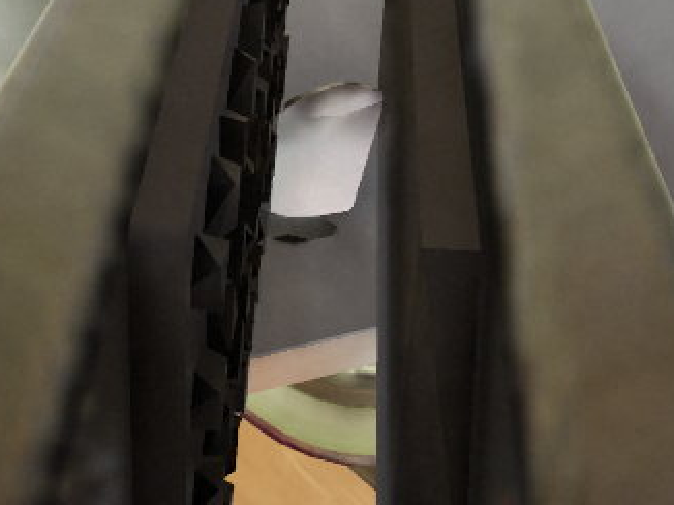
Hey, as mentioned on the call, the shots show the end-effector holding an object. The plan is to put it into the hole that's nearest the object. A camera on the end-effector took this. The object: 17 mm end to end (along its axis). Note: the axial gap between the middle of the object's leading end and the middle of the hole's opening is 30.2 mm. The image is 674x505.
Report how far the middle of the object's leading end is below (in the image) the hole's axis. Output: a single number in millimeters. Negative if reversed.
6.2
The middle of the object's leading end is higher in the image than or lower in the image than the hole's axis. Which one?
lower
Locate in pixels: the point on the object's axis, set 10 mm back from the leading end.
(322, 143)
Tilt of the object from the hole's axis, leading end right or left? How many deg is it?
1.6 degrees left
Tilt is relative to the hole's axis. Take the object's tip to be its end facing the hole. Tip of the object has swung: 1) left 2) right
1
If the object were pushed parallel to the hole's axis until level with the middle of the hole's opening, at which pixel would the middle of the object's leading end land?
(267, 289)
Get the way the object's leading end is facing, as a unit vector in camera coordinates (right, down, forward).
[-0.18, 0.62, 0.76]
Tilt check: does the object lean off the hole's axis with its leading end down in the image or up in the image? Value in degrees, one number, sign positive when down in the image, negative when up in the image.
13.5
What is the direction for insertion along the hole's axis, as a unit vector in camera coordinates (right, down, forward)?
[-0.16, 0.43, 0.89]
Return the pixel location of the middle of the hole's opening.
(295, 227)
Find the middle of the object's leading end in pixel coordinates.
(302, 211)
